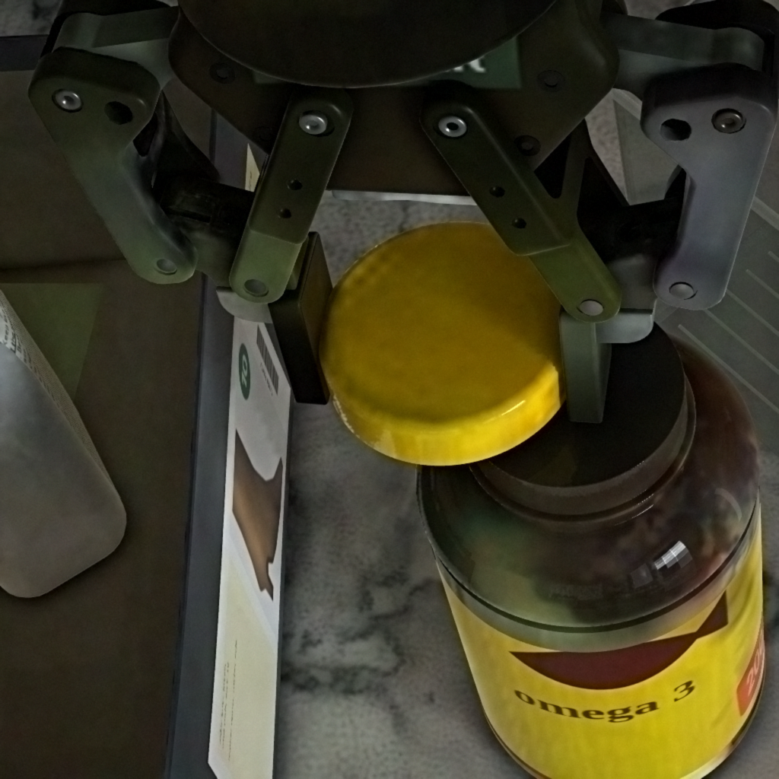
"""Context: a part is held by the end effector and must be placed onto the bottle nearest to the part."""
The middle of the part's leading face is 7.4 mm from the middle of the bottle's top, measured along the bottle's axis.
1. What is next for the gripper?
Swing the part's rear end 2 degrees toward the camera, pivoting on its lower end. Move the part 24.4 mm right and 10.3 mm toward the camera. Then guide it straight on.
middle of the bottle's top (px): (572, 389)
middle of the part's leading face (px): (453, 357)
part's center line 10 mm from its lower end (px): (446, 332)
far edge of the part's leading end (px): (432, 258)
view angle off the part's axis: 35 degrees
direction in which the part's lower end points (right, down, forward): [0.17, 0.54, 0.82]
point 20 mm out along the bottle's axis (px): (564, 341)
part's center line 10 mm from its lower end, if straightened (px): (446, 334)
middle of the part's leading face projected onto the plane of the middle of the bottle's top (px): (457, 375)
